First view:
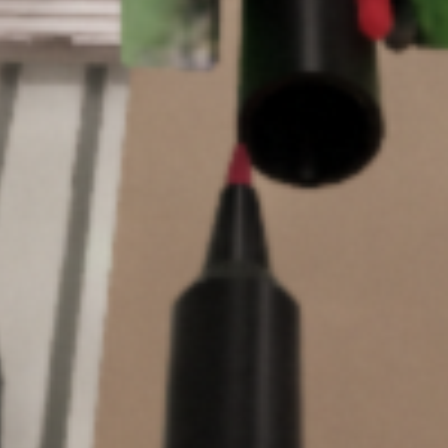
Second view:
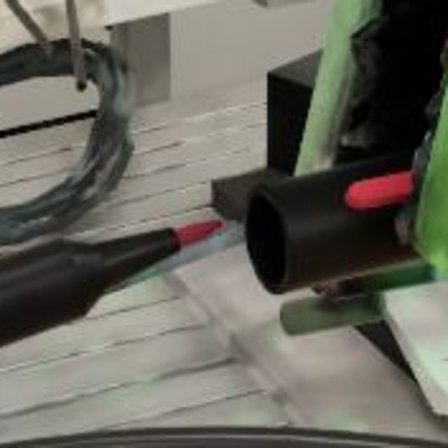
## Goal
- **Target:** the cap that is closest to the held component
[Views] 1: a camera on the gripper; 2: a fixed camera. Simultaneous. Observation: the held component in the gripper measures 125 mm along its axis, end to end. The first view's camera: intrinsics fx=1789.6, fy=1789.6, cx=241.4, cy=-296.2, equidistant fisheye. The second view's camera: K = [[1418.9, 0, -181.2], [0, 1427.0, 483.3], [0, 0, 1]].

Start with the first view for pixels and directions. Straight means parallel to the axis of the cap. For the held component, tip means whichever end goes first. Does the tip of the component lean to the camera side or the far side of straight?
It leans to the camera side, by 7°.
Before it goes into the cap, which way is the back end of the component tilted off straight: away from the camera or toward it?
The back end is tilted 7° away from the camera.
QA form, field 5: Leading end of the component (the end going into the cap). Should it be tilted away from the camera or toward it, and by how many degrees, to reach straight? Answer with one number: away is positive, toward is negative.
7°
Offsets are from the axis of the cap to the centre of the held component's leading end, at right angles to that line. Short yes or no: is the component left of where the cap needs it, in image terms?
Yes
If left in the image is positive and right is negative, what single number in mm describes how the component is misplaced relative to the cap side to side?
+5 mm
